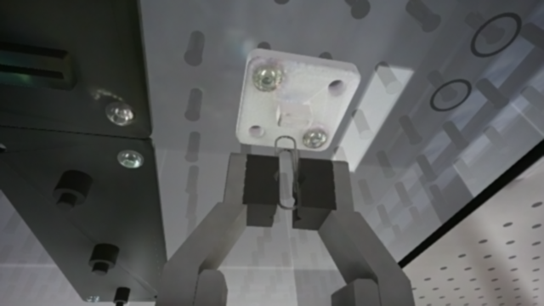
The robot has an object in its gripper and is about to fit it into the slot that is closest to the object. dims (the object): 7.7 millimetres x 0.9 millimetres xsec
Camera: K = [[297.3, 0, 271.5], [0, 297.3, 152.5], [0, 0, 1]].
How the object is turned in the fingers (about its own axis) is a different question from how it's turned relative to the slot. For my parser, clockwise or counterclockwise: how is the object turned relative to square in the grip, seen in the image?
counterclockwise

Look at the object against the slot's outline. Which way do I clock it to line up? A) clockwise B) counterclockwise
A

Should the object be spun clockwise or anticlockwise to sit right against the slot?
clockwise

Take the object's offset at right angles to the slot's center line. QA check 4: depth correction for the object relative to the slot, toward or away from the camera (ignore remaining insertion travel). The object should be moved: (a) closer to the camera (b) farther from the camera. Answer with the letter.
a

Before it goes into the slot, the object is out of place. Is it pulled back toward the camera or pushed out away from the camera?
Pushed out

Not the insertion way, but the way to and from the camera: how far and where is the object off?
4 mm too far from the camera

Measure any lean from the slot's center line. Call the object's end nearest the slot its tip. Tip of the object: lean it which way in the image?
Left

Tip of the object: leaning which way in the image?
Right

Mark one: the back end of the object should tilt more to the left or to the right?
right

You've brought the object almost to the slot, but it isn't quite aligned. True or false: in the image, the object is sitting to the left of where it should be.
True

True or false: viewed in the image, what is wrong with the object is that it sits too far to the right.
False

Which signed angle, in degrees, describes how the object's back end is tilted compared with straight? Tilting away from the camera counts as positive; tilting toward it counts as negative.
-8°
